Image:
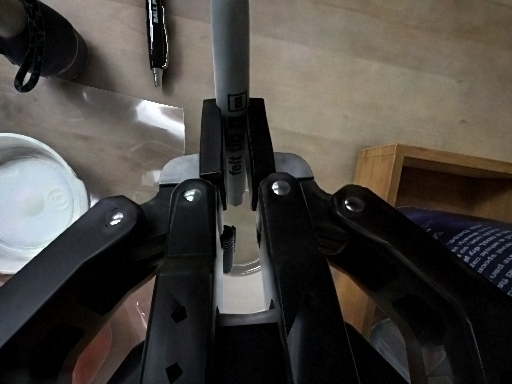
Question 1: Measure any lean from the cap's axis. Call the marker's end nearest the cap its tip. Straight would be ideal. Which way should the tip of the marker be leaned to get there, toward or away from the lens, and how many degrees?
Toward the lens, 7°
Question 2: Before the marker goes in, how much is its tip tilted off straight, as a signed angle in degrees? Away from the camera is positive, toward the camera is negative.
+7°
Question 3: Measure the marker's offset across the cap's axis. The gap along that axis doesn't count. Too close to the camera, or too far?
Too close.
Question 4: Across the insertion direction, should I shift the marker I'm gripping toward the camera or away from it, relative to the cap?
I should shift it away from the camera.
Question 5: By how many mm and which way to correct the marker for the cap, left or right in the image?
8 mm left
